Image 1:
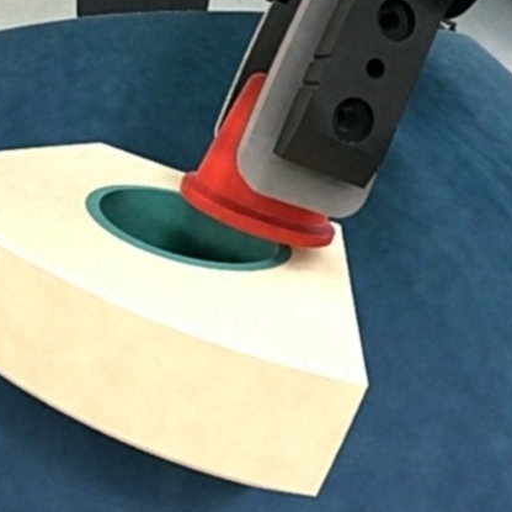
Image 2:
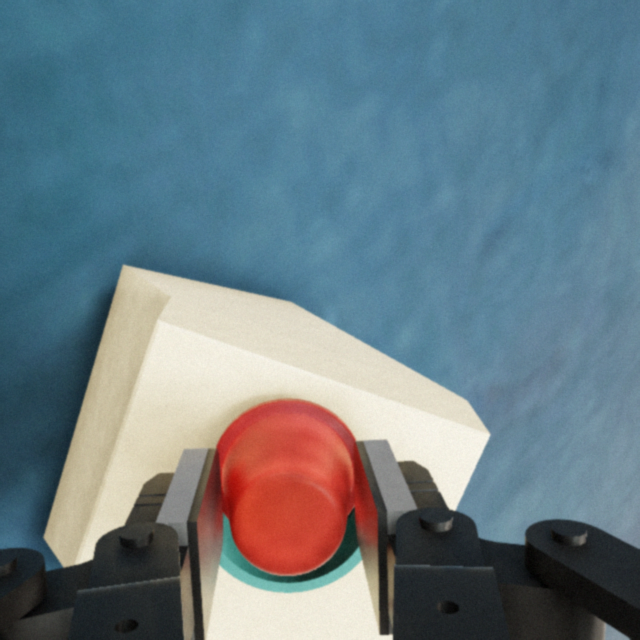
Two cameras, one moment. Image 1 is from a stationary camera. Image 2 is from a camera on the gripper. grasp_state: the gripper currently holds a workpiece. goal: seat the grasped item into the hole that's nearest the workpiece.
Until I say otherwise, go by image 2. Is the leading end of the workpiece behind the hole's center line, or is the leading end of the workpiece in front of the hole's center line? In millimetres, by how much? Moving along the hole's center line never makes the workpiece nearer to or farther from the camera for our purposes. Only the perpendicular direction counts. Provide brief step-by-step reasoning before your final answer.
Image 2: leading end at (287, 470), hole at (290, 512)
Image 1: leading end at (256, 212), hole at (190, 220)
Let g be the gap along the axis, d the offset away from image 2's camera, and s the offset to the right in image 2
s ≈ -0.3 mm
In image 2 it looks -9.1 mm out along the axis: 0.49 g + 0.87 d = -9.1
In image 1 it looks 5.0 mm out along the axis: 0.95 g - 0.03 d - 0.3 s = 5.0
Solving: g = 4.8 mm, d = -13.1 mm
Answer: In front, 13.1 mm

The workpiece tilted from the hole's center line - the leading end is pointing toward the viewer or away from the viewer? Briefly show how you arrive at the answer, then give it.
If it were straight, the workpiece would be seen about 26° from end-on
It's seen about 23° from end-on
Its tail end leans 26 - 23 = 3° toward the viewer, so its leading end points away from the viewer
Answer: Away
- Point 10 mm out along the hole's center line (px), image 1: (202, 172)
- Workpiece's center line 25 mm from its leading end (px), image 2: (288, 522)
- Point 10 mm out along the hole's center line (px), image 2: (291, 535)
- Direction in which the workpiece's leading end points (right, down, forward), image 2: [-0.05, -0.20, 0.98]
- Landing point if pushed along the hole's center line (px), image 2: (287, 461)
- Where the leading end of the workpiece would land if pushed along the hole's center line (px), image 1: (250, 233)

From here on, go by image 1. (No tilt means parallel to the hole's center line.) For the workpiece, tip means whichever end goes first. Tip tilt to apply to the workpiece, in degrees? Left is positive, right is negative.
-3°
